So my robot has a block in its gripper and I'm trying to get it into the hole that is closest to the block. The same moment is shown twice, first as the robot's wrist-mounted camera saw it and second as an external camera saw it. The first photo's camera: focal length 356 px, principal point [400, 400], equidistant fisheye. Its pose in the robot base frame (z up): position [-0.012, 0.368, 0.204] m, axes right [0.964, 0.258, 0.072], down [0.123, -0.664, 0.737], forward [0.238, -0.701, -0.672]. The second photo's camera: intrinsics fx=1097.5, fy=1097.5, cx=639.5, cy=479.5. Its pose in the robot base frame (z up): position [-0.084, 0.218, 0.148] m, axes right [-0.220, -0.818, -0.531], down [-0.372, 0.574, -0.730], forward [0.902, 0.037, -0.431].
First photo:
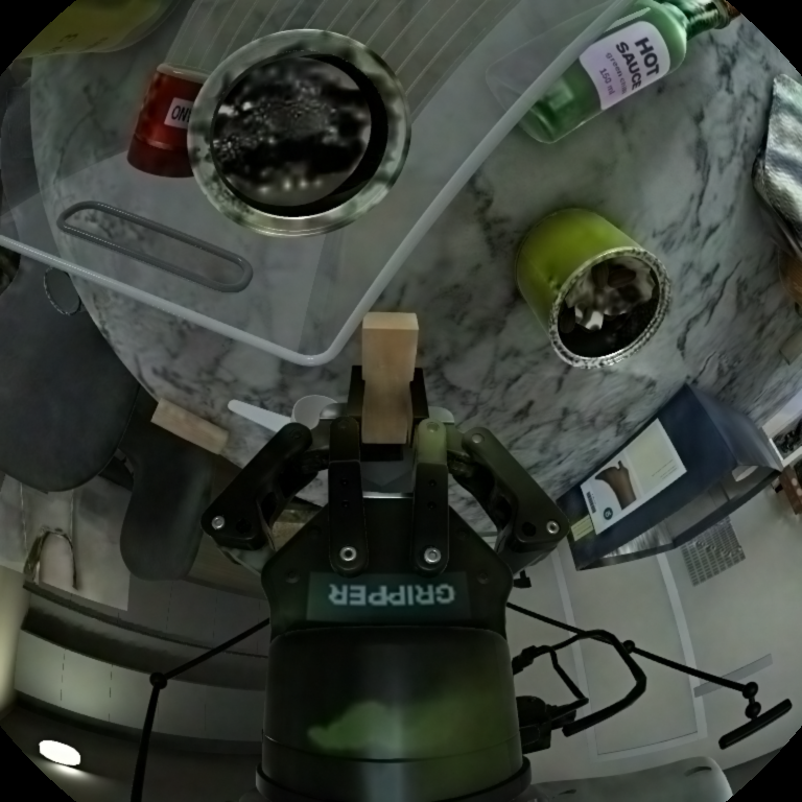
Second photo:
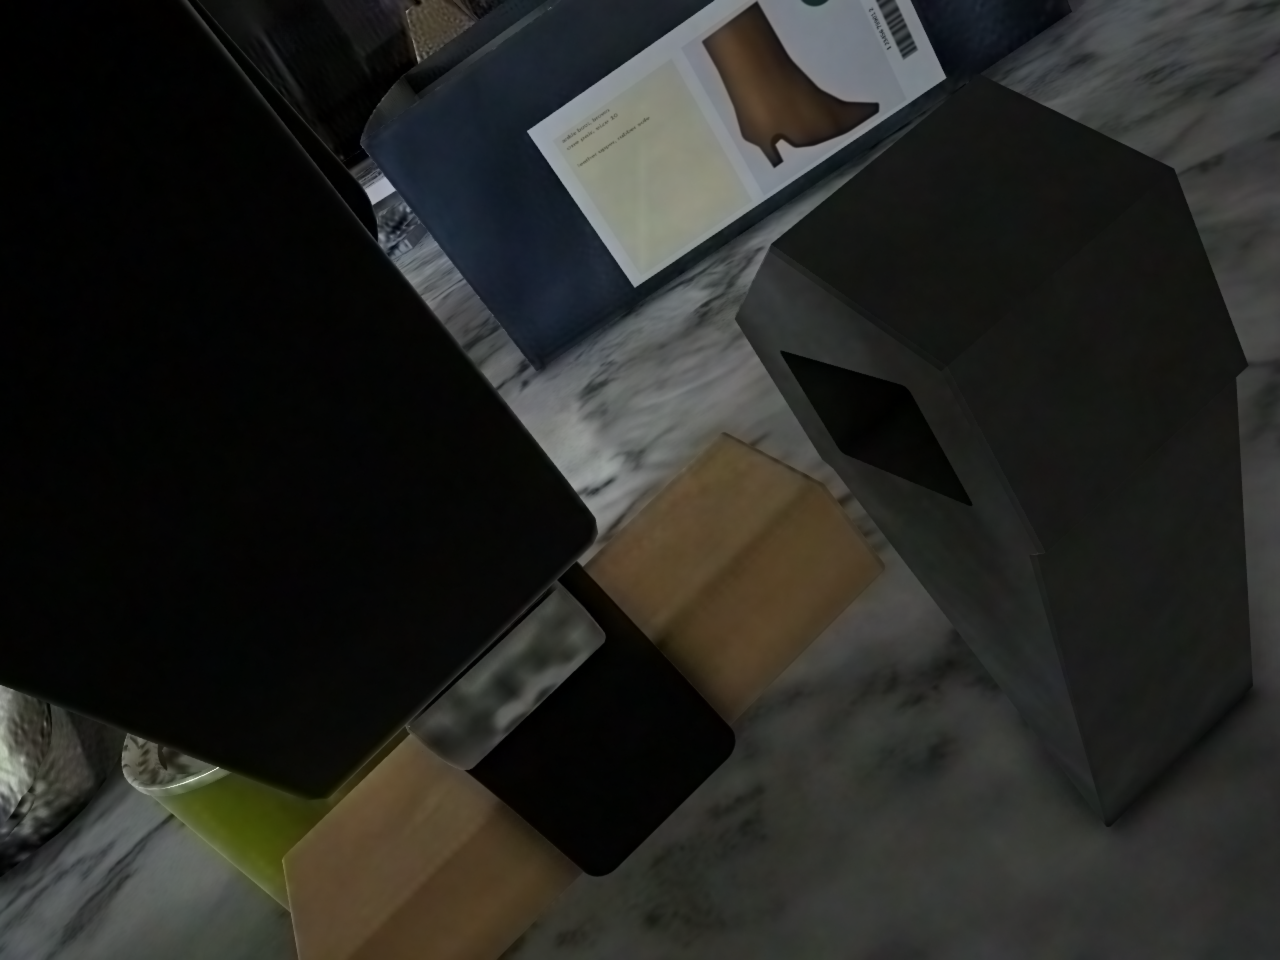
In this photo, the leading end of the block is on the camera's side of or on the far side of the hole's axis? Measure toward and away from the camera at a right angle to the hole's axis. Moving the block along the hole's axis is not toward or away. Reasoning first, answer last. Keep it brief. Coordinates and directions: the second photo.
The second photo: leading end at [801, 494], hole at [870, 423]
The first photo: leading end at [384, 434], hole at [380, 449]
Let g be the gap along the axis, d the offset away from the second photo's camera, and s the offset downward in the second photo
s ≈ 1.0 mm
In the second photo it looks 11.7 mm out along the axis: 0.94 g + 0.33 d = 11.7
In the first photo it looks 2.2 mm across the axis (right is positive): 0.82 d - 0.57 s = 2.2
Solving: g = 11.3 mm, d = 3.4 mm
So: Far side
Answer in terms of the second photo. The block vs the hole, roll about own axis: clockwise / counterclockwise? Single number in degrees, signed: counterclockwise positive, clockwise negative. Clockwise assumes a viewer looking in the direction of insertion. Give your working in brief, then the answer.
Across its leading end, its midline runs from [769, 452] to [832, 534]
Matched to the hole, that would run from [768, 452] to [833, 534]
So it's rolled about 1° clockwise
So: -1
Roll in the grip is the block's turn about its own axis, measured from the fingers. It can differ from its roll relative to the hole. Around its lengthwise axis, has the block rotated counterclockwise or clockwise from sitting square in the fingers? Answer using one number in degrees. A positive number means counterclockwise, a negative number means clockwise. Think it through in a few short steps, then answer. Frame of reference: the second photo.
Across its leading end, its midline runs from [769, 452] to [832, 534]
Square in the fingers, that would run from [769, 452] to [831, 534]
So it's rolled about 1° counterclockwise
So: 1
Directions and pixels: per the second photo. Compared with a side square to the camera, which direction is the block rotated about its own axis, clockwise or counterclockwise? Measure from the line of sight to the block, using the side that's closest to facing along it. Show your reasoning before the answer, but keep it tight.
Across its leading end, its midline runs from [769, 452] to [832, 534]
Square to the camera, that would run from [757, 450] to [846, 538]
So it's rolled about 34° clockwise
So: Clockwise
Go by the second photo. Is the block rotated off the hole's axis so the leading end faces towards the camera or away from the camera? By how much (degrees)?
Towards, 3°
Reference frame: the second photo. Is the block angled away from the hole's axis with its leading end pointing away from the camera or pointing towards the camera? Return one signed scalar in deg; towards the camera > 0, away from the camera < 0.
3
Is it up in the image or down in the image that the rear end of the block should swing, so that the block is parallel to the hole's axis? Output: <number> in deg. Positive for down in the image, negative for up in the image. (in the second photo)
-3
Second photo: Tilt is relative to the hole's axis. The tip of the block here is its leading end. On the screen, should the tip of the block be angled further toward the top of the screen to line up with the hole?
No
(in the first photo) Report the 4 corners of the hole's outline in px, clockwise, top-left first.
[357, 437], [401, 436], [403, 460], [357, 461]
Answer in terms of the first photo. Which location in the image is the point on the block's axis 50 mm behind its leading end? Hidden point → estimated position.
[387, 365]
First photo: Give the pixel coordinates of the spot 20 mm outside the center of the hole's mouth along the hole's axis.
[380, 428]
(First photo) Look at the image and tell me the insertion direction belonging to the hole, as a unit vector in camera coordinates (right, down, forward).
[-0.06, 0.68, 0.74]
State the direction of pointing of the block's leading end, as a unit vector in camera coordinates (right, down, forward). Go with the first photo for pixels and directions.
[-0.07, 0.73, 0.68]
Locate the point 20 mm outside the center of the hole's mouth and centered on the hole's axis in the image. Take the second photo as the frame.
[746, 531]
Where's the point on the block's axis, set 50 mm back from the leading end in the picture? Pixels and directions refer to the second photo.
[500, 790]
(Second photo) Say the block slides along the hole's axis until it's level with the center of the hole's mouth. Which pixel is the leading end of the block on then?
[868, 436]
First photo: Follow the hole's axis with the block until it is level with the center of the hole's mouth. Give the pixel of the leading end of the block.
[383, 445]
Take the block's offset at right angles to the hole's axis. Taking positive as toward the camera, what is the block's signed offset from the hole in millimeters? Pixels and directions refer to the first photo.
-2.8 mm
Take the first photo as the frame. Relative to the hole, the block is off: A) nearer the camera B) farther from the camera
B
